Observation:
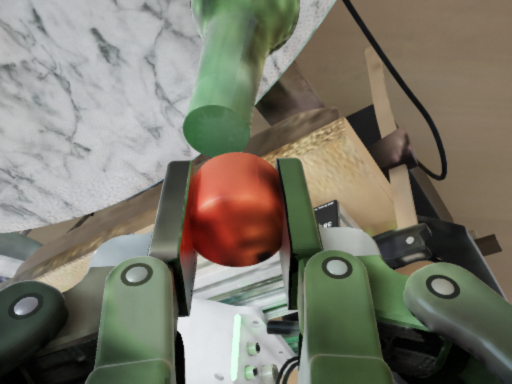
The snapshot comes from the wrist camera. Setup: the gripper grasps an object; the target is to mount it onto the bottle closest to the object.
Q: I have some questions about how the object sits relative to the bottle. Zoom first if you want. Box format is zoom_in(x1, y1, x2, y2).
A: zoom_in(140, 70, 350, 280)
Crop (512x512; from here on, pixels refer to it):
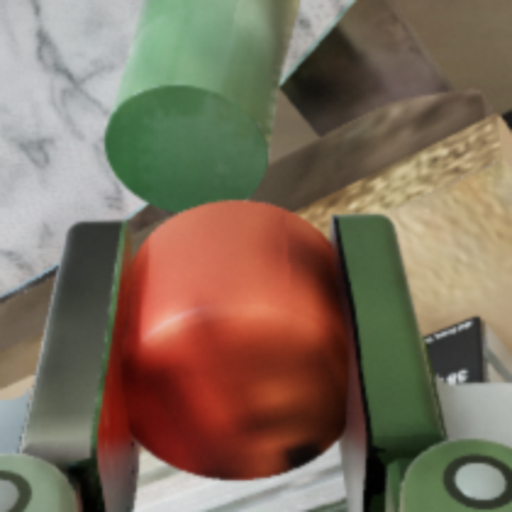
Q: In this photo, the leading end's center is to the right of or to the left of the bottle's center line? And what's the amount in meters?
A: 0.0092 m right
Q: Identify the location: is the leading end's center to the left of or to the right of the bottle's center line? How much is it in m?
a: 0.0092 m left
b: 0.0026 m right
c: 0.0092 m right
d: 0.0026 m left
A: c
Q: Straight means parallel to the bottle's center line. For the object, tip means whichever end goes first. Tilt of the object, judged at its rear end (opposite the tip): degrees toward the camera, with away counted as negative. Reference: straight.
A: 8°
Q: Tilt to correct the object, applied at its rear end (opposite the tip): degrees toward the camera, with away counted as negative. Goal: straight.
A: -8°
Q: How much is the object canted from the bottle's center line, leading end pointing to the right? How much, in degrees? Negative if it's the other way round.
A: -6
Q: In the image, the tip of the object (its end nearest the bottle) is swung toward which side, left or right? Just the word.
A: left
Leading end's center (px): (237, 291)
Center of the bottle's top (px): (185, 153)
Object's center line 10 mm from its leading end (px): (239, 349)
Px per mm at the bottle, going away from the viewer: 6.1
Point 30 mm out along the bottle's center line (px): (146, 324)
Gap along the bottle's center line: 0.0234 m
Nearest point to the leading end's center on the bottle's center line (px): (156, 282)
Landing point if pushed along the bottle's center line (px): (257, 161)
